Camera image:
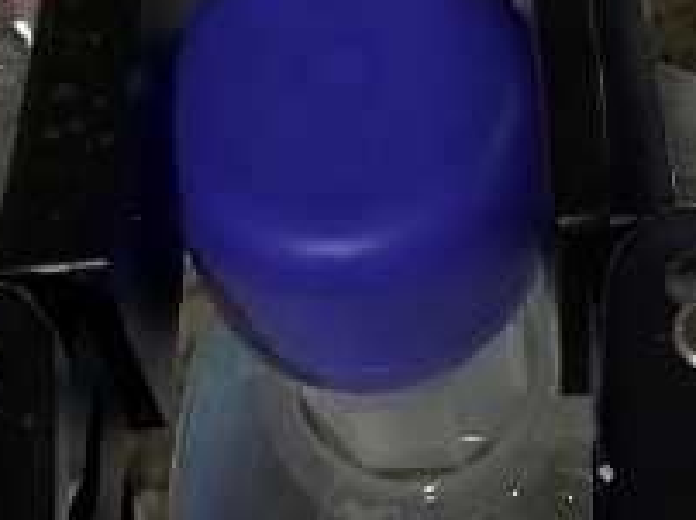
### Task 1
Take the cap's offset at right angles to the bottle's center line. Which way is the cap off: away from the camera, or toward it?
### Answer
toward

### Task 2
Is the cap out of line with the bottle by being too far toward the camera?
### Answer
Yes

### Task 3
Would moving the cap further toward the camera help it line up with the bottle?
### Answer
No

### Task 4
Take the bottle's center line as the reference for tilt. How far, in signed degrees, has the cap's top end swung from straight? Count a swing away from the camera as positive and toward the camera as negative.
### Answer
+3.2°
